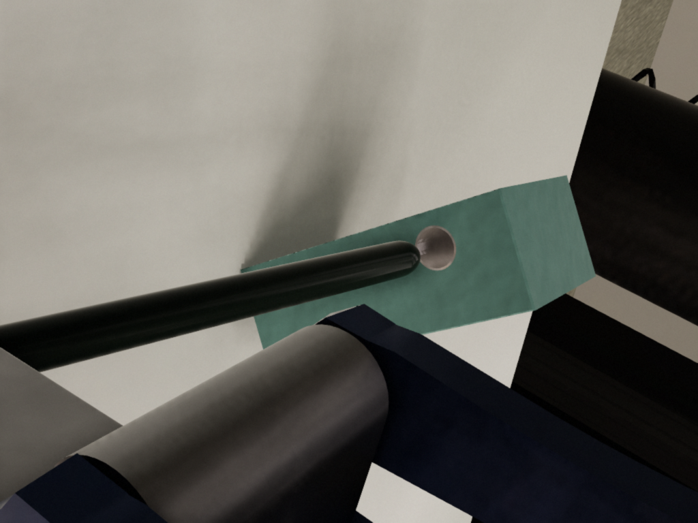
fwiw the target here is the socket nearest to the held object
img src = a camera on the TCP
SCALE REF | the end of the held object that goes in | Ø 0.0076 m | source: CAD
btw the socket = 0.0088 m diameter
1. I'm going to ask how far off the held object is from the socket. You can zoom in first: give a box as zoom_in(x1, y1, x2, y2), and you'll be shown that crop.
zoom_in(340, 160, 510, 330)
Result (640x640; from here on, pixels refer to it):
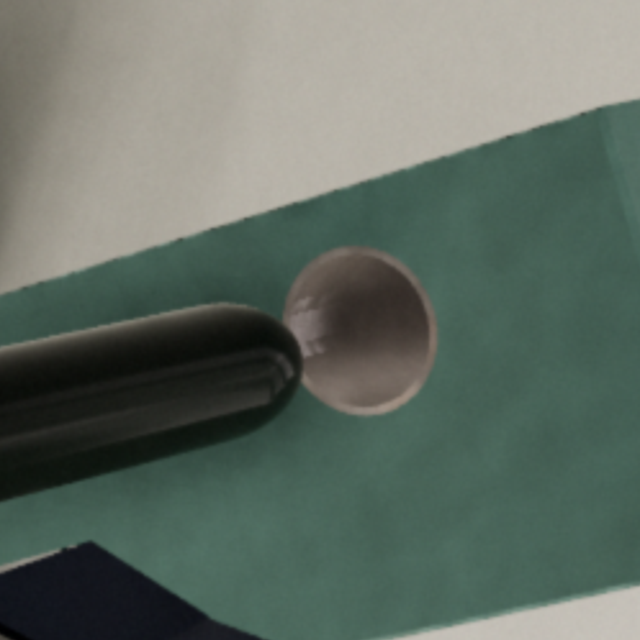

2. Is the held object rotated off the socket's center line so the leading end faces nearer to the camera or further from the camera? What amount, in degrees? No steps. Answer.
8.2° nearer

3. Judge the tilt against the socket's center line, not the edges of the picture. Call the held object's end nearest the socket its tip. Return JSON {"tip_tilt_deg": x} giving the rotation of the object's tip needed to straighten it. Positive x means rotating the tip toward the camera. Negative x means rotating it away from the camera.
{"tip_tilt_deg": -8.2}

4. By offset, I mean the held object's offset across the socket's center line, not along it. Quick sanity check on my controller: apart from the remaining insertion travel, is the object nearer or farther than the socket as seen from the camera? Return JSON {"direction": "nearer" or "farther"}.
{"direction": "farther"}

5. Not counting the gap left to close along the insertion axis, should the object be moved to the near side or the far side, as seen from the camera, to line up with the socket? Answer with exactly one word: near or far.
near

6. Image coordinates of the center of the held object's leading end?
[284, 357]

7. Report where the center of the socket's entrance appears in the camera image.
[359, 330]

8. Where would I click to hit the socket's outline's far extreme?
[293, 350]

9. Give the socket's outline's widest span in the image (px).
155

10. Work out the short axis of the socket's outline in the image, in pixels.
137

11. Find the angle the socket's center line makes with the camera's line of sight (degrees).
27.7

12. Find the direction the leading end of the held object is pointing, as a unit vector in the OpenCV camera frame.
[0.65, -0.15, 0.74]

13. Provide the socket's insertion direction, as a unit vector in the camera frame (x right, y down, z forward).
[0.53, -0.15, 0.83]

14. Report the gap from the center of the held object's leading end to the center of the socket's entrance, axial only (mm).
5

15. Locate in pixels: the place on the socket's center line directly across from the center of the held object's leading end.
[315, 344]

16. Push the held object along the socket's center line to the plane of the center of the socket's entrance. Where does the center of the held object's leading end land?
[328, 343]

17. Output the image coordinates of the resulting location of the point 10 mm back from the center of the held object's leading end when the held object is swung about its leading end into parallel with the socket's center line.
[195, 383]
